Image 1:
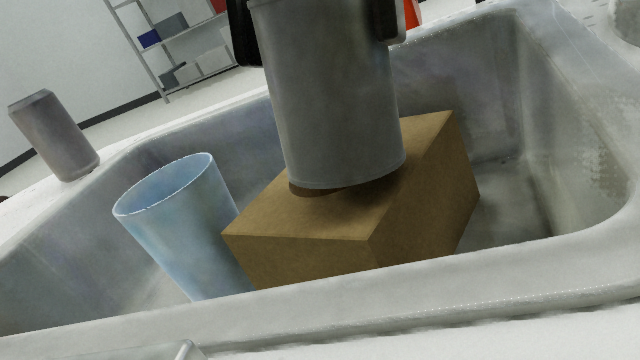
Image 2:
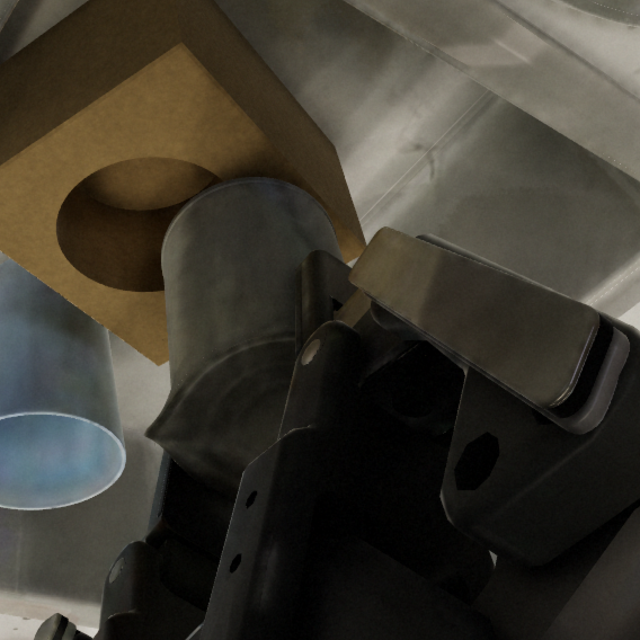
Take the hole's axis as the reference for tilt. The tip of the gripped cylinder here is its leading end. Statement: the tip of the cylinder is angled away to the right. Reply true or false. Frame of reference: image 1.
false
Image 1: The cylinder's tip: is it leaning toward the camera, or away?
toward
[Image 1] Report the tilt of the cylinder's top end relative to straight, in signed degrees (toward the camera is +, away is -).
-5°
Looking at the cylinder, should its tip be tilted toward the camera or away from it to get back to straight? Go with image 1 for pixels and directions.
away
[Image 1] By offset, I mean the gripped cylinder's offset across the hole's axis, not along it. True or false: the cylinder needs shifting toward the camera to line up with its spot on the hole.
False
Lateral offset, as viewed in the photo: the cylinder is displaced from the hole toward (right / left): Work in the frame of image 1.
Right
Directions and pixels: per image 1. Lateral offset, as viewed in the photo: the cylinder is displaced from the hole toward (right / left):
Right
